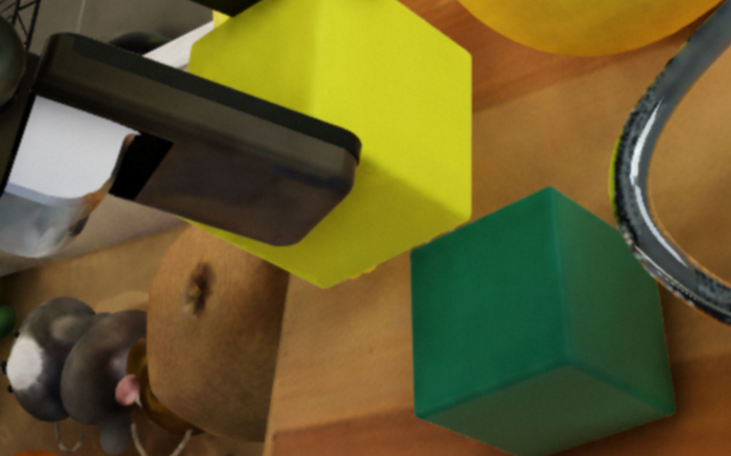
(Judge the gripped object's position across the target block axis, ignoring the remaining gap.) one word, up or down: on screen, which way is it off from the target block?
up
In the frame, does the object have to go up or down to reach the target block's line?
It has to go down in the frame.
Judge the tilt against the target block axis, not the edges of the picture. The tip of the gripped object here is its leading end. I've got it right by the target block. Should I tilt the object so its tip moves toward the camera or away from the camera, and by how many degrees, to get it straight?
Tip away from the camera, 4°
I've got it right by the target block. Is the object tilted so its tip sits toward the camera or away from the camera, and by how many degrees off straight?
Tip toward the camera, 4°
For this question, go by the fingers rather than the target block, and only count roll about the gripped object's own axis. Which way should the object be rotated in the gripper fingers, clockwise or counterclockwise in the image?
Clockwise
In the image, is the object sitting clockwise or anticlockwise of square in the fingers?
anticlockwise
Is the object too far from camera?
Yes
